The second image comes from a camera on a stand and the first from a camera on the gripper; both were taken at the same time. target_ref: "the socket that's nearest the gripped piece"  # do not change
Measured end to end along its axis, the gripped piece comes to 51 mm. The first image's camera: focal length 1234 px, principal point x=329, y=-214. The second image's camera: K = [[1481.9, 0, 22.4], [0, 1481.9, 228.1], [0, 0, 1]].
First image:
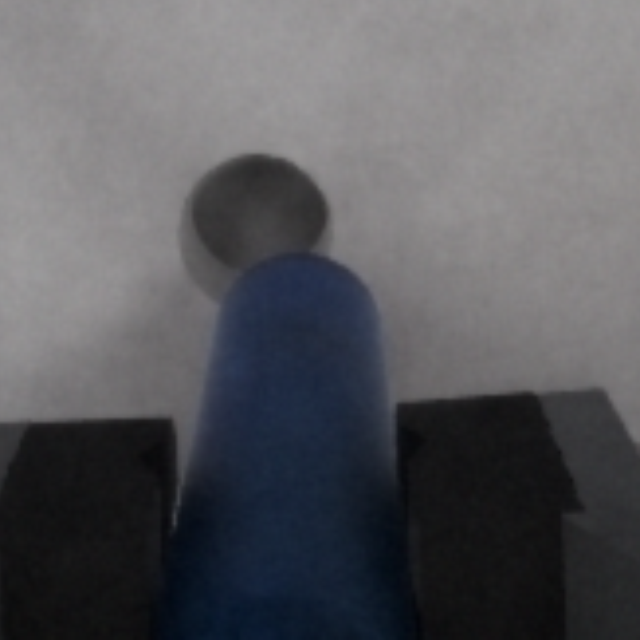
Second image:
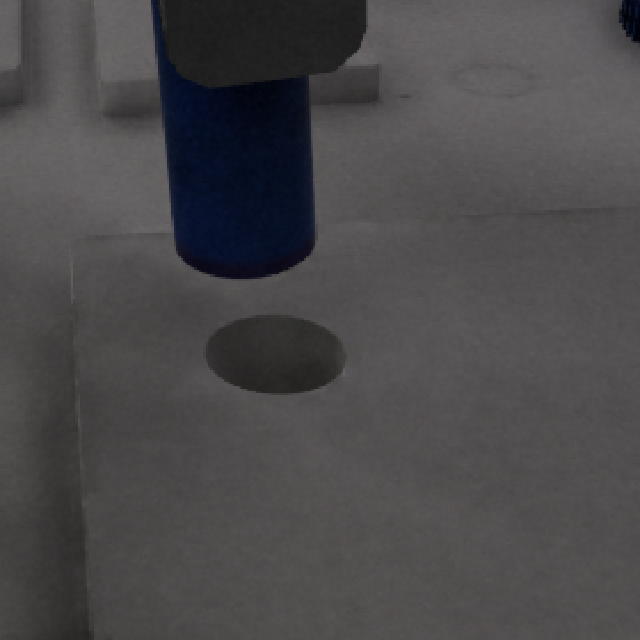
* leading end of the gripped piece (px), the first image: x=298, y=335
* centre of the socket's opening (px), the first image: x=255, y=233
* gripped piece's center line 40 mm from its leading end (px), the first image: x=288, y=612
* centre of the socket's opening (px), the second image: x=275, y=352
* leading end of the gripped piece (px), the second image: x=245, y=243
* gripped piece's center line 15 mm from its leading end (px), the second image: x=236, y=126
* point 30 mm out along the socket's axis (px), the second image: x=279, y=133
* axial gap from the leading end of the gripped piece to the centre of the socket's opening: 18.8 mm
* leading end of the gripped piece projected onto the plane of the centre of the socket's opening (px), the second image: x=244, y=378
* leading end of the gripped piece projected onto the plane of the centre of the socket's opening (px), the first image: x=303, y=272
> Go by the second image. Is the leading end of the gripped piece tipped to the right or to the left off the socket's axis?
right
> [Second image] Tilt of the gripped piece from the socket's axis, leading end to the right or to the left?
right
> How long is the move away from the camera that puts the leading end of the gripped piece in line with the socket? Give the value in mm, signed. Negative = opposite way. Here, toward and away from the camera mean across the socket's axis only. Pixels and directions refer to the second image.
5.7
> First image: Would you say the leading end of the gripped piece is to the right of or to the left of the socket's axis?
right
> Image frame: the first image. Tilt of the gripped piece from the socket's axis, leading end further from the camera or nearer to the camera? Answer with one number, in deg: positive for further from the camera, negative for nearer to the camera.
-4
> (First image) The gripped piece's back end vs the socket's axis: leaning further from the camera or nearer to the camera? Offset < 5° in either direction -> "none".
none
